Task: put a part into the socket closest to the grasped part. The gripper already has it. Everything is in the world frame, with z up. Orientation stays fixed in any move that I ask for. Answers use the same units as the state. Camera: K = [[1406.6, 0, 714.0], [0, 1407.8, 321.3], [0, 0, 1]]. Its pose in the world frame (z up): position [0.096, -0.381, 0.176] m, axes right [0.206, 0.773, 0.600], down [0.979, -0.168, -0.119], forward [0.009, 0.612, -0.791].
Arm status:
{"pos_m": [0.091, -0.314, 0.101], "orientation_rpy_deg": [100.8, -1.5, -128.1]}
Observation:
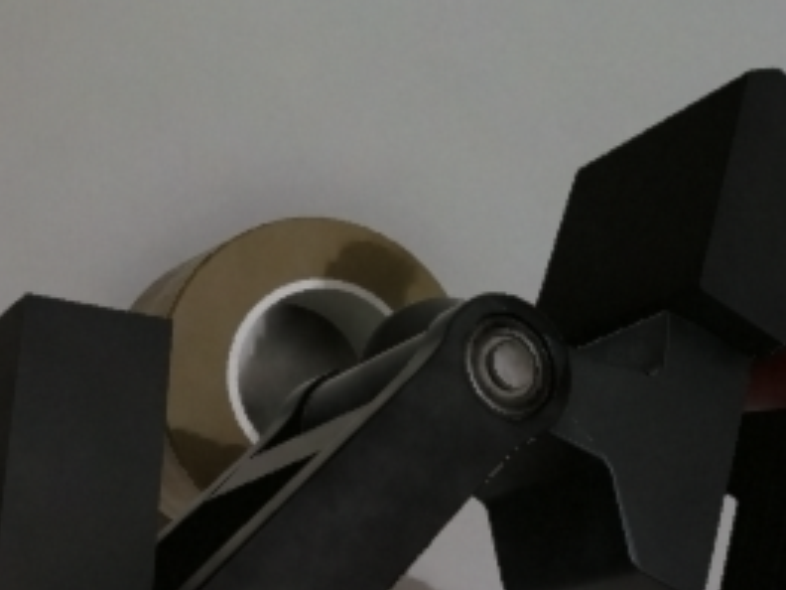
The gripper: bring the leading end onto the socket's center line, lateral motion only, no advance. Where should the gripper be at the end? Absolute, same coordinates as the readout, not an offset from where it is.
[0.088, -0.321, 0.101]

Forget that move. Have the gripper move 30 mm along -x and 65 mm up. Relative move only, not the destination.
[-0.030, 0.000, 0.065]
